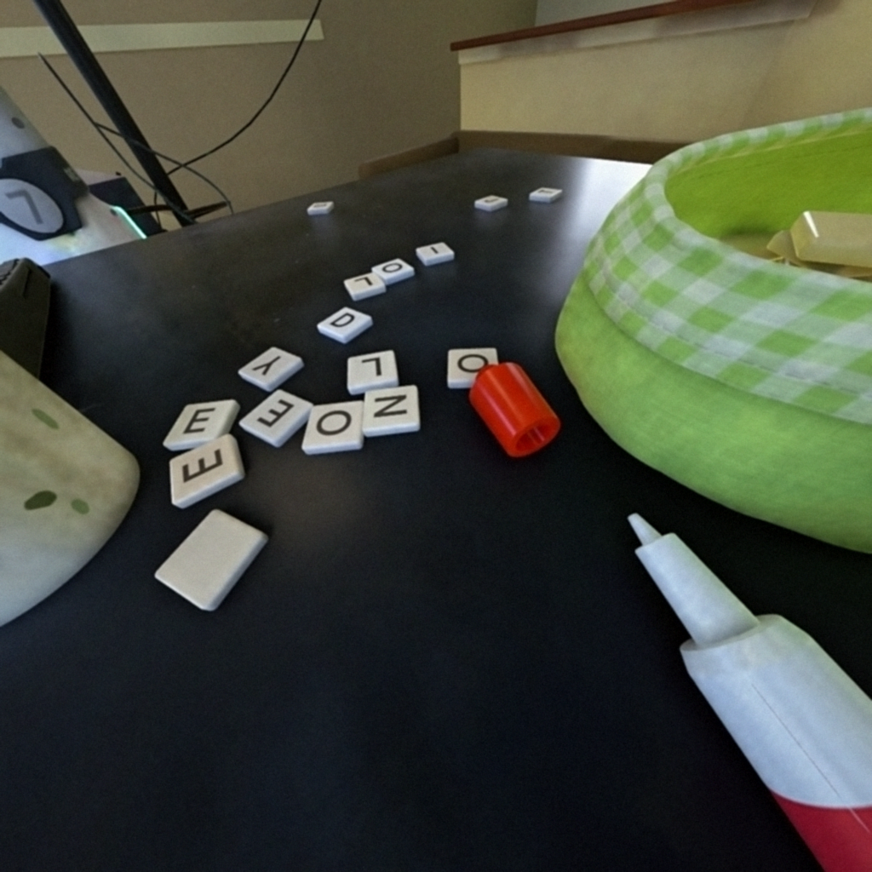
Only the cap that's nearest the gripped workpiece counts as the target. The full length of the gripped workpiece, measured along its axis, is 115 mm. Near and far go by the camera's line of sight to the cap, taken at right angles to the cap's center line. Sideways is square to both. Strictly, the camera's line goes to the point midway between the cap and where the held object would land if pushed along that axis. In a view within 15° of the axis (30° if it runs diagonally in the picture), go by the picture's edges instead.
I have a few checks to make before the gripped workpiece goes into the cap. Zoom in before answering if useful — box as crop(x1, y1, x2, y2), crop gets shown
crop(460, 370, 830, 740)
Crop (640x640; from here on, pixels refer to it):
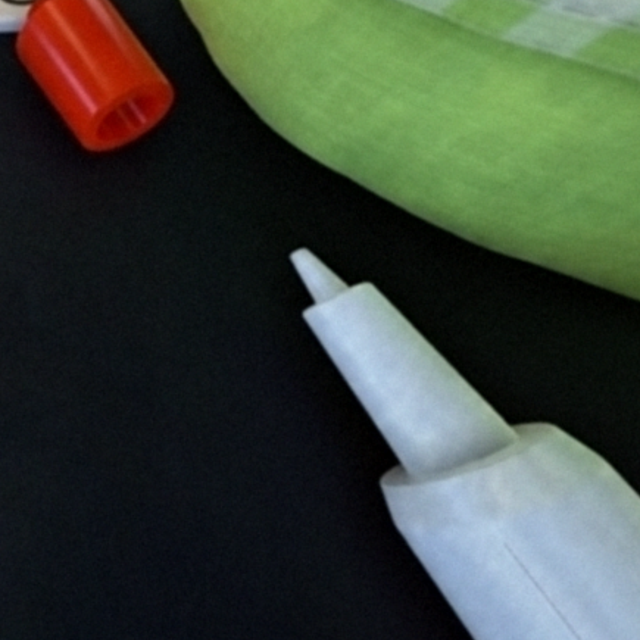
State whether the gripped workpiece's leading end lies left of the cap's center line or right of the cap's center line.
Right
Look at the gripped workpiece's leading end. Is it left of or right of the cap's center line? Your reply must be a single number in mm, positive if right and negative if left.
7.0
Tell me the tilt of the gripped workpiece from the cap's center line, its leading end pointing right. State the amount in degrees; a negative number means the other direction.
1
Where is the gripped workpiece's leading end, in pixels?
(296, 251)
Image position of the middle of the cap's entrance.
(127, 119)
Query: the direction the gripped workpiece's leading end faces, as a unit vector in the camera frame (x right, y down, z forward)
[-0.32, -0.73, 0.60]
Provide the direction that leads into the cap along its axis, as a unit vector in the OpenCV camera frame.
[-0.34, -0.73, 0.59]
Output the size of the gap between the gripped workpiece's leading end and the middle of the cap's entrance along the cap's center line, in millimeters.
26.7 mm
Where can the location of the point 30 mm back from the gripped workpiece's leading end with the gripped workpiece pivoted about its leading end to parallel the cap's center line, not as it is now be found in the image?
(545, 552)
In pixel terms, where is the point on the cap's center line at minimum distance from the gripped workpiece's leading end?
(242, 276)
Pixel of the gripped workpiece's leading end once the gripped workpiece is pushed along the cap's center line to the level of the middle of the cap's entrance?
(170, 99)
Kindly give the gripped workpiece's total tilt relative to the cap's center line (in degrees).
1 degree
